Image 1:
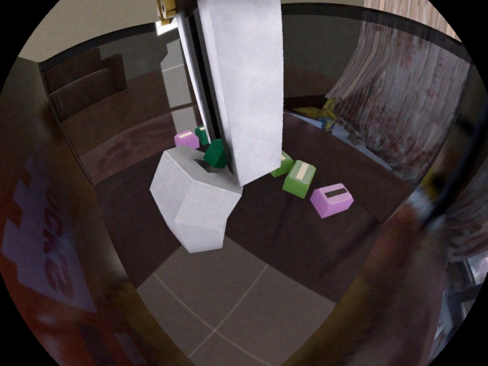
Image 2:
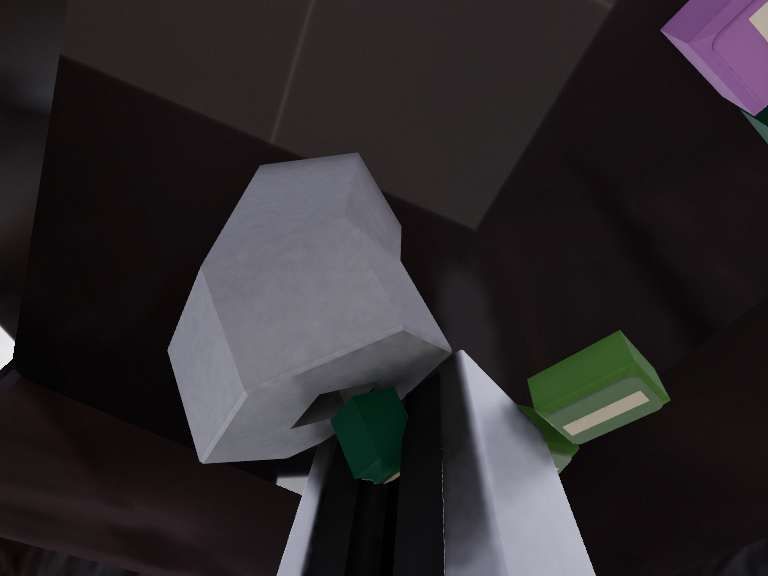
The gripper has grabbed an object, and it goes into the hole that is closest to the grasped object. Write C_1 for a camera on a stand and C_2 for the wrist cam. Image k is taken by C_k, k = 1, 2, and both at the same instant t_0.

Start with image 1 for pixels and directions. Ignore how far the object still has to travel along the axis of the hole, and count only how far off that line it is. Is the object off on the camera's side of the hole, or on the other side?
the other side

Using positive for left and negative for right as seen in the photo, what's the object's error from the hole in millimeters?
-1.5 mm
